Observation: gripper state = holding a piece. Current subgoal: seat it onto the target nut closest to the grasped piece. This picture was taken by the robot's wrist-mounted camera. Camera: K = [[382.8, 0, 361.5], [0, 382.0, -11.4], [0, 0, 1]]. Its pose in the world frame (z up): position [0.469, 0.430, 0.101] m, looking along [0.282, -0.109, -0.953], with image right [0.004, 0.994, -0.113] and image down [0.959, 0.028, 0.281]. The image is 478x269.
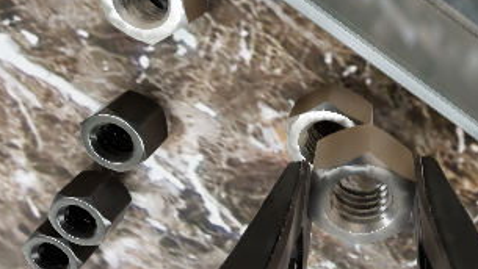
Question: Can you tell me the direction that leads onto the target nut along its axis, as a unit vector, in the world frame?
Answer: [0.00, 0.00, -1.00]
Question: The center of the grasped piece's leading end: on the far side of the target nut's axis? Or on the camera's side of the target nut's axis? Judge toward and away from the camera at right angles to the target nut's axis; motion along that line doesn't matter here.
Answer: Camera's side
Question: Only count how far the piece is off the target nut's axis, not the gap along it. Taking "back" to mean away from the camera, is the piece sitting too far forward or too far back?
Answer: too far forward
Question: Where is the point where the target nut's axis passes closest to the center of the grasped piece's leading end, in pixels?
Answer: (321, 166)
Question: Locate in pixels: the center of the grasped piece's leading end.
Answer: (361, 164)
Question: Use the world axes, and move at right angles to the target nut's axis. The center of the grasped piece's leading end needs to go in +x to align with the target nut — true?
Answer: Yes
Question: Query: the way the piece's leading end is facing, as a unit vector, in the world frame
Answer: [-0.01, -0.10, -1.00]
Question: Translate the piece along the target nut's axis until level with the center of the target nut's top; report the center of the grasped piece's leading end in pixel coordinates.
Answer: (364, 143)
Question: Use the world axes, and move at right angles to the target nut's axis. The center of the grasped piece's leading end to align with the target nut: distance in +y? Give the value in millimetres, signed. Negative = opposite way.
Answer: -10.6
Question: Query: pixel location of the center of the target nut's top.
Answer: (327, 145)
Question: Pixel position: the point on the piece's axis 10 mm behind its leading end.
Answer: (360, 196)
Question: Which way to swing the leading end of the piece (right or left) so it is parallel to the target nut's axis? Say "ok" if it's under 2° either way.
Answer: Right
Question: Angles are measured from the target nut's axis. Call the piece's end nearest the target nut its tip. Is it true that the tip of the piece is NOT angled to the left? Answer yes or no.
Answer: no
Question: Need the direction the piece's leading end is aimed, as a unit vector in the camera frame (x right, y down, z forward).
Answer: [0.02, -0.30, 0.95]
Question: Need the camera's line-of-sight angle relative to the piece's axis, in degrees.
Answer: 42°
